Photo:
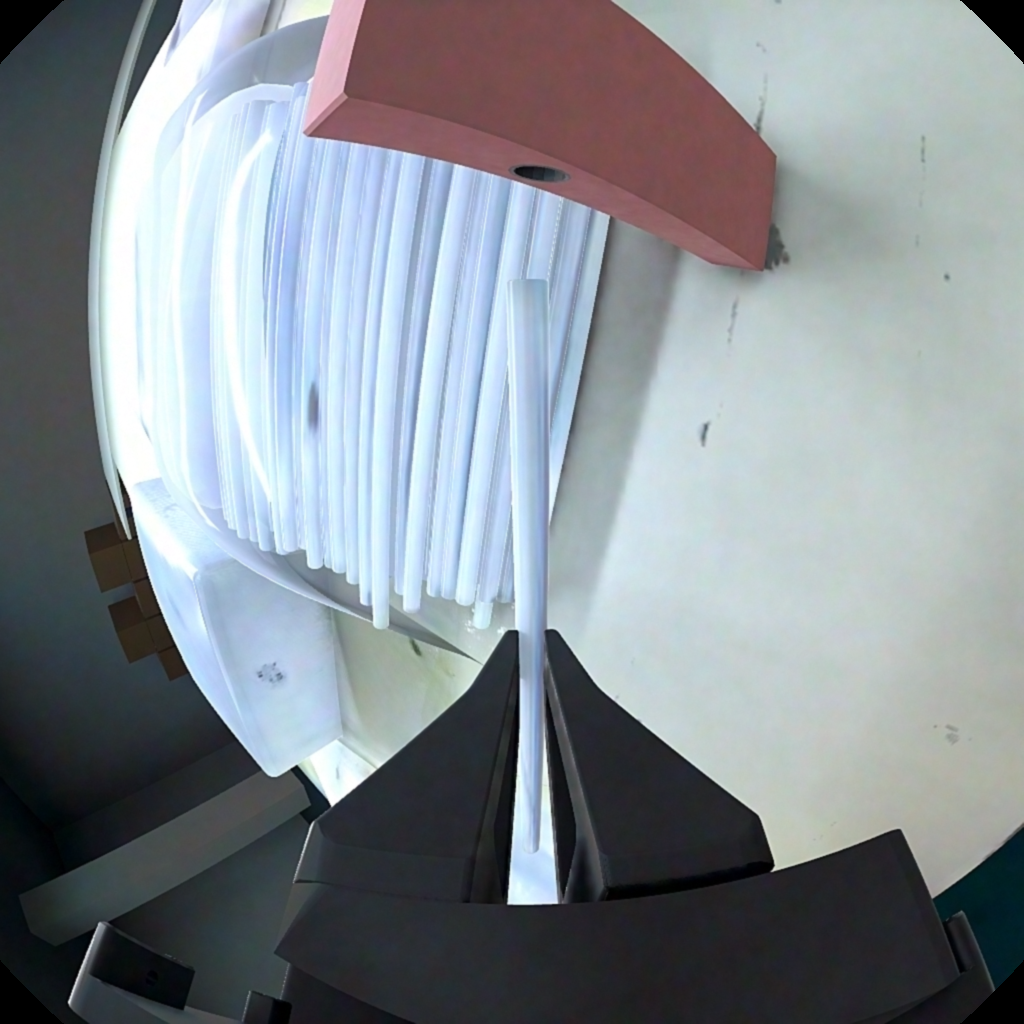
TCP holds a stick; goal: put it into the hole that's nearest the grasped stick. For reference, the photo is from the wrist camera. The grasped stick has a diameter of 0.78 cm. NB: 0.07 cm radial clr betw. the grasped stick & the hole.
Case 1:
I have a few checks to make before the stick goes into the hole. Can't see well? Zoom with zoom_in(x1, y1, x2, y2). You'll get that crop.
zoom_in(390, 10, 750, 370)
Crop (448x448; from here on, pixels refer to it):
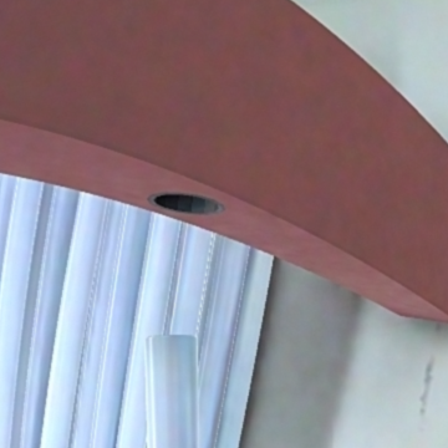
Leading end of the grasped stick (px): (170, 335)
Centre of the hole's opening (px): (186, 203)
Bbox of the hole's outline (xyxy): [154, 194, 218, 213]
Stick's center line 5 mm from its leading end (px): (171, 368)
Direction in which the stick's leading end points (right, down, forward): [-0.03, -0.90, -0.43]
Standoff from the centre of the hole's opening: 20 mm
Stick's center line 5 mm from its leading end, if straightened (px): (166, 368)
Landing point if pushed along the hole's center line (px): (187, 212)
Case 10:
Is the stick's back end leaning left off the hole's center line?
No
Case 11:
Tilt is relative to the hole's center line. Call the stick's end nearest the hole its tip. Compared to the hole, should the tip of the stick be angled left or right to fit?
Right.
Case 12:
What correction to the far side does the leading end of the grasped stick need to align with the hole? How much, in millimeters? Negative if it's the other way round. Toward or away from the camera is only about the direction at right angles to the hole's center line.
-4
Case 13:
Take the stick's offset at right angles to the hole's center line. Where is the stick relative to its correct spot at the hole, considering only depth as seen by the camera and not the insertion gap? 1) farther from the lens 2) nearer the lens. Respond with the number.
1
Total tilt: 8°
